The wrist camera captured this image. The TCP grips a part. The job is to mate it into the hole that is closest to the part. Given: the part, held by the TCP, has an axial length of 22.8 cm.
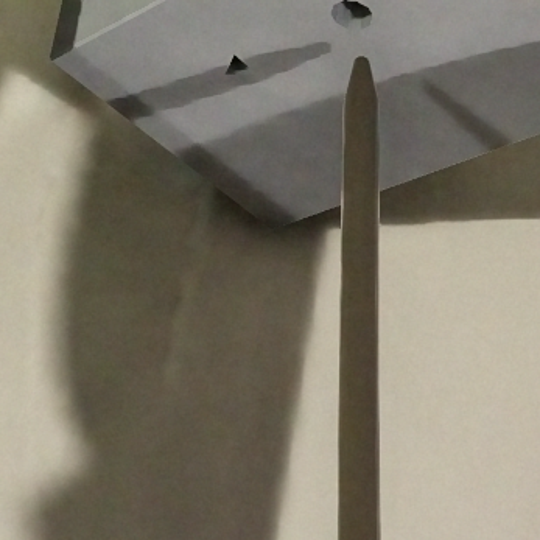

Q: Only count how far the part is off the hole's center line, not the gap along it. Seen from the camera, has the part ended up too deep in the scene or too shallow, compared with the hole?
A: Too deep

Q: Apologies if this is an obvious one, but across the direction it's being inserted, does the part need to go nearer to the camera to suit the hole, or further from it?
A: nearer

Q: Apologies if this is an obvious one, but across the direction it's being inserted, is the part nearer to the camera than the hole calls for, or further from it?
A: further

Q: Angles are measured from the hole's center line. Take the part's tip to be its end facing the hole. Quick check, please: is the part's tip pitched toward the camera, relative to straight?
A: No

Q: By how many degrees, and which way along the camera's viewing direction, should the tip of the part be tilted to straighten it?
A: 11° toward the camera

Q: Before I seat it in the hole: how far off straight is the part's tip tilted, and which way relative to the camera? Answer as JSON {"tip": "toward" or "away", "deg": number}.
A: {"tip": "away", "deg": 11}

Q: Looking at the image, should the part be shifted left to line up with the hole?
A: Yes

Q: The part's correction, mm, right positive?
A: -2.5 mm

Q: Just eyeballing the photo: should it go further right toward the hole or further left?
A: It should go further left.

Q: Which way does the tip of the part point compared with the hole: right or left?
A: Left

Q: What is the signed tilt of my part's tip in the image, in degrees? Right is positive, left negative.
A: -5°
